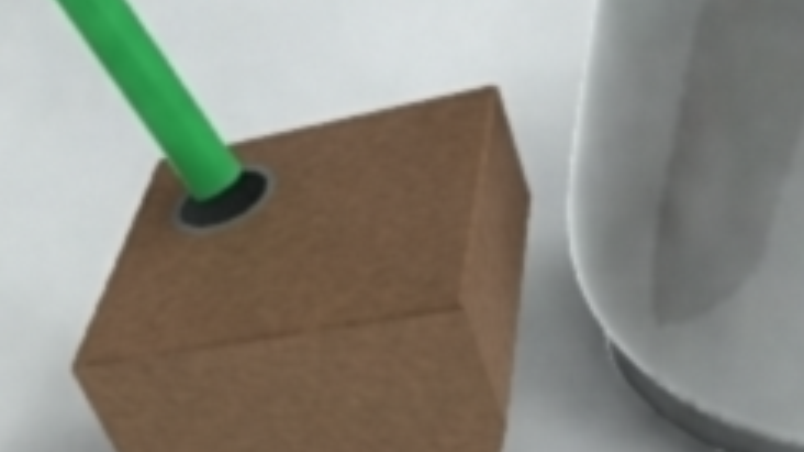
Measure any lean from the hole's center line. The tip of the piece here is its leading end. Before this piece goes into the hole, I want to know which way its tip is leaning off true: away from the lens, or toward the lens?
Toward the lens
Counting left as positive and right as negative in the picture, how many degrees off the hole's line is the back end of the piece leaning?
10°
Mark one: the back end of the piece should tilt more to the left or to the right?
right
